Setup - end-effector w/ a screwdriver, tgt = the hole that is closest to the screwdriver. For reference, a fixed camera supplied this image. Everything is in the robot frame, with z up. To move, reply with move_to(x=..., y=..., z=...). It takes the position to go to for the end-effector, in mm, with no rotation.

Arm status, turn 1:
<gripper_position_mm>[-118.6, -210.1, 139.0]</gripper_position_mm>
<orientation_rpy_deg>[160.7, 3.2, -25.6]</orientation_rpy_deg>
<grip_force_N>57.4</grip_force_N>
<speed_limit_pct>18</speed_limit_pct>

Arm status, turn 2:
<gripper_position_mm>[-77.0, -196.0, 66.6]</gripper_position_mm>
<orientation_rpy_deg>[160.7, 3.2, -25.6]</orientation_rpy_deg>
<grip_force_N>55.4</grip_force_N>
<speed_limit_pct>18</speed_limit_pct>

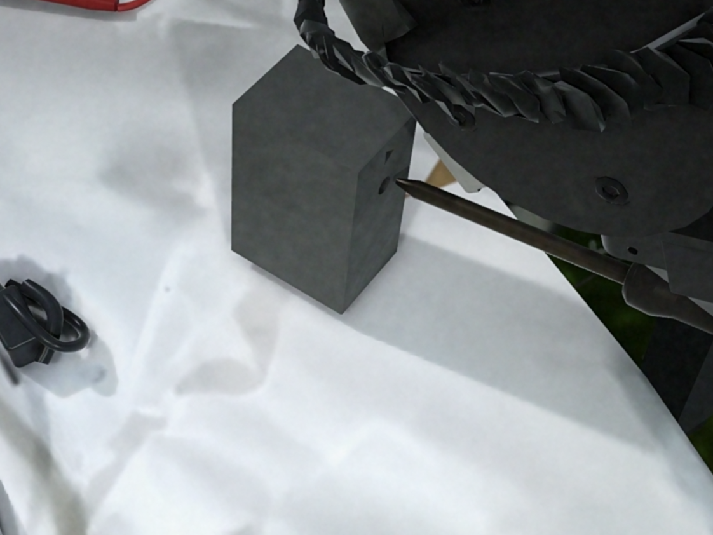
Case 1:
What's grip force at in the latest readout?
55.4 N
